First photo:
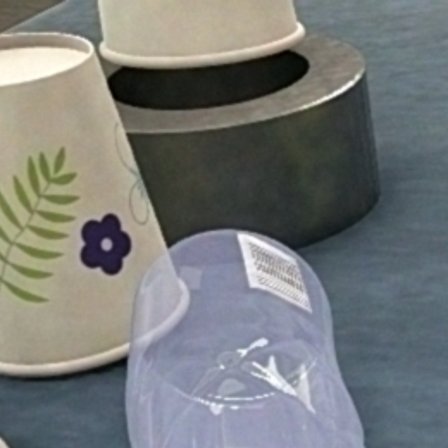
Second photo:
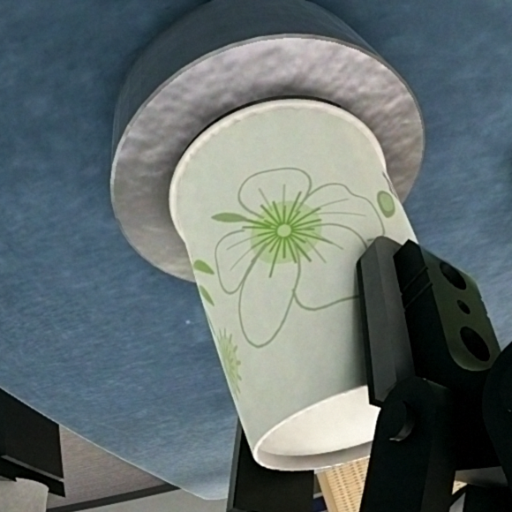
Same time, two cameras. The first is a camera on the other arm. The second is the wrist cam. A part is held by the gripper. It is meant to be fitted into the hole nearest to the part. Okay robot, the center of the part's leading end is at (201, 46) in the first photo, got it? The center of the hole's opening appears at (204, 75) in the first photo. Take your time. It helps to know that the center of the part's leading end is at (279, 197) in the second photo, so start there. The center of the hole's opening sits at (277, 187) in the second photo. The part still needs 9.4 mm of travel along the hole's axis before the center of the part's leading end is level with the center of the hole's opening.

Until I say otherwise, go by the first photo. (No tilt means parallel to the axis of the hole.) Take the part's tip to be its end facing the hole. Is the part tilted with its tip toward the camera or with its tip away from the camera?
It's tilted 4° with its tip toward the camera.
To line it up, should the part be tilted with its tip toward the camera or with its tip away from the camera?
Tilt it 4° with its tip away from the camera.
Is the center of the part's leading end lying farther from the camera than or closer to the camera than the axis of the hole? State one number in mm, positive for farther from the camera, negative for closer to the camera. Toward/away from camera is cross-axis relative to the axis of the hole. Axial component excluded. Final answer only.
3.9
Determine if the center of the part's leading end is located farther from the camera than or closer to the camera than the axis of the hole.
farther
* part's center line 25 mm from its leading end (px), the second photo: (297, 247)
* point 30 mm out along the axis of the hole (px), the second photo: (300, 247)
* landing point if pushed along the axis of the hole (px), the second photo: (273, 180)
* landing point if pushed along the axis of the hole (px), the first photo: (206, 72)
